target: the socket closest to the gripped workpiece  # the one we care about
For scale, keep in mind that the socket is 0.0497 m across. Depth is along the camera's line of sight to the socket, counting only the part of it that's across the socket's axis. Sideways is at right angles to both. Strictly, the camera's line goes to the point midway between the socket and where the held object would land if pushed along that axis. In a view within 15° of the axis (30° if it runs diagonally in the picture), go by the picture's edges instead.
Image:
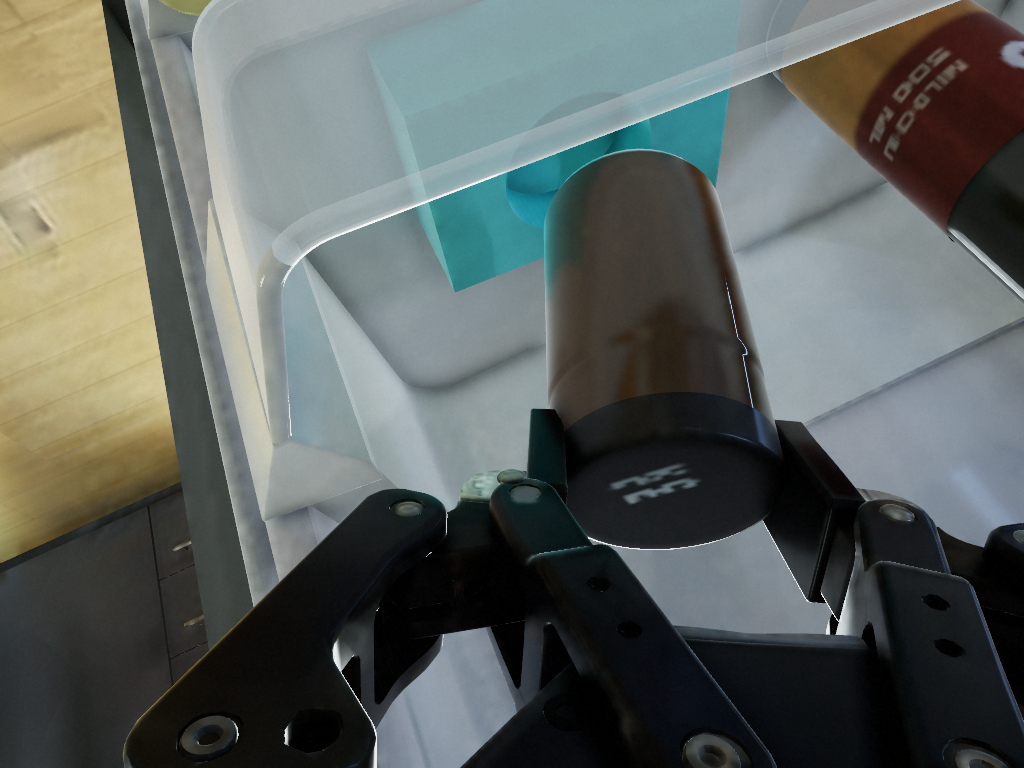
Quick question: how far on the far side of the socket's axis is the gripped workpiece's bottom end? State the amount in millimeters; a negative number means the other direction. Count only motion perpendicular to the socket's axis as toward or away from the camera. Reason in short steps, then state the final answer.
Leading end at [629, 216], socket at [579, 165]
Gap along the axis ≈ 30.6 mm
Pushed straight in, it lands at [583, 153]
Its miss has a component of 7.6 px nearer to the camera
Scale that way ≈ 2.29 px/mm
Offset = 7.6 / 2.29 = 3.3 mm
Final answer: -3.3
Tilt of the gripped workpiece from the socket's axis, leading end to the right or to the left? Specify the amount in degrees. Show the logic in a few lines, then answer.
Leading end at [629, 216]
50 mm back along its center line: [647, 348]
If it were straight, that would be at [723, 343]
The difference has a component of 63.4 px to the left
At about 4.17 px/mm, that's 63.4 / 4.17 = 15.2 mm
Its back end leans asin(15.2 / 50) = 18° that way, so its leading end points to the right
Final answer: right, 18°
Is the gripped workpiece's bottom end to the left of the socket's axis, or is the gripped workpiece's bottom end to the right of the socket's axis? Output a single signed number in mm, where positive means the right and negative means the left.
3.1
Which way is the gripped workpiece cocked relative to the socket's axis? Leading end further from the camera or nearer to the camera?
further
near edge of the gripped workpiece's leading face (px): [595, 155]
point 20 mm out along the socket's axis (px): [608, 205]
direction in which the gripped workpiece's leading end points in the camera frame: [0.01, -0.78, 0.62]
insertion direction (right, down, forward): [-0.38, -0.75, 0.54]
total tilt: 23°
